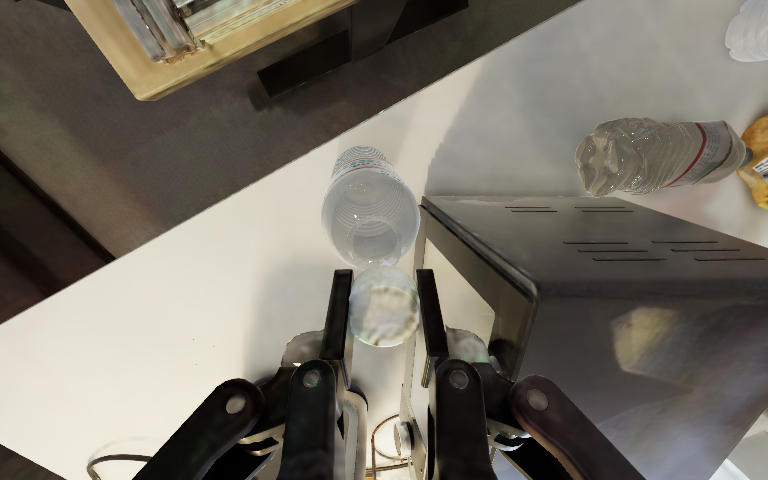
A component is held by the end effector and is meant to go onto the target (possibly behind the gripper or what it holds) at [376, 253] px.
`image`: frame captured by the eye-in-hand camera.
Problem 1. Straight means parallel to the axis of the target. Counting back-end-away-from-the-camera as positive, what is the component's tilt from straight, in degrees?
-7 degrees

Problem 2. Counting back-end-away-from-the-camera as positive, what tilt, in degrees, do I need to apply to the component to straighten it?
7 degrees

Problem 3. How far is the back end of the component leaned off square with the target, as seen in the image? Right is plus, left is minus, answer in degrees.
-4°

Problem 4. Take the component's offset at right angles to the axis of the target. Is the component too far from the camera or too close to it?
Too far from the camera, by 2 mm.
